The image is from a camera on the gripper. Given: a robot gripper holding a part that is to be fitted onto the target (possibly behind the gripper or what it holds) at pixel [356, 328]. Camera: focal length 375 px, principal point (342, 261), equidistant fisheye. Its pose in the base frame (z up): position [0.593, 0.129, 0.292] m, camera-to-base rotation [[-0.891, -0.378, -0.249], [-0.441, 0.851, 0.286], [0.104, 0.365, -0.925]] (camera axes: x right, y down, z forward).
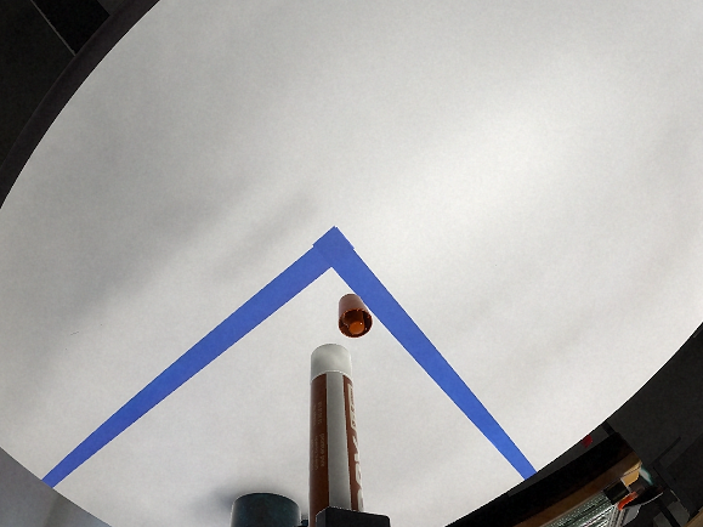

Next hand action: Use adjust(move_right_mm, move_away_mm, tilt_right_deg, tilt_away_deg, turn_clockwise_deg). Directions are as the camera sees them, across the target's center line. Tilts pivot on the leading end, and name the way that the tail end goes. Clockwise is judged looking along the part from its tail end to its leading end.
adjust(15.3, 10.3, 5, -8, 0)
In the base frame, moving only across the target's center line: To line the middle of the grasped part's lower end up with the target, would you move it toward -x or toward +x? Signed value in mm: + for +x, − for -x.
-18.4
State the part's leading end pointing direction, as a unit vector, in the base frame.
[0.01, -0.15, -0.99]
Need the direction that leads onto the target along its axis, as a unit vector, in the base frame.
[0.00, 0.00, -1.00]
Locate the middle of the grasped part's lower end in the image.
(330, 357)
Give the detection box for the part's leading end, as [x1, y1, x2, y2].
[310, 343, 350, 371]
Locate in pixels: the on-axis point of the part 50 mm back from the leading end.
(333, 455)
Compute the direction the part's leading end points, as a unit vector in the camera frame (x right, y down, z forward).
[-0.04, -0.50, 0.87]
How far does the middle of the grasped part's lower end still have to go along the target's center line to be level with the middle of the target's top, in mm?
35.8 mm
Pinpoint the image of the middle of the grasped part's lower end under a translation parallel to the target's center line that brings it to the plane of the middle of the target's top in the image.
(325, 317)
